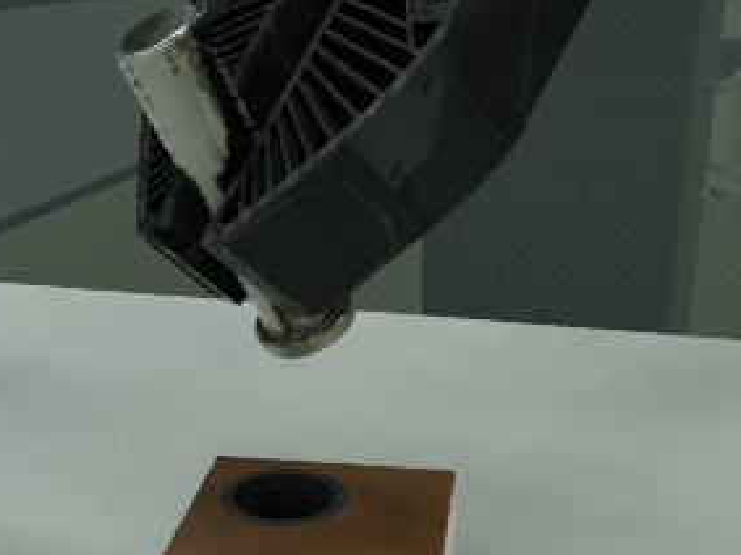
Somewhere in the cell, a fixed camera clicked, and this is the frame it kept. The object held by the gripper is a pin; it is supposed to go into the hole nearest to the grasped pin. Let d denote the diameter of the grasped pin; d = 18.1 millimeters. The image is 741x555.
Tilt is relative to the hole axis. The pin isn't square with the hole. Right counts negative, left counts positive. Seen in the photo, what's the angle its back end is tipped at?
19.9°

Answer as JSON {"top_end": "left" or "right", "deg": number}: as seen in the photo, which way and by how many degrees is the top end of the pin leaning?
{"top_end": "left", "deg": 19.9}

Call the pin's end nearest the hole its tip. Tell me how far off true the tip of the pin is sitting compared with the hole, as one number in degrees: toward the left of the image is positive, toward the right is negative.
-19.9°

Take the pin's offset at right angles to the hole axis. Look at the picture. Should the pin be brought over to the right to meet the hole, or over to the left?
left

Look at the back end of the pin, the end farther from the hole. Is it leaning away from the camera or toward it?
Toward it
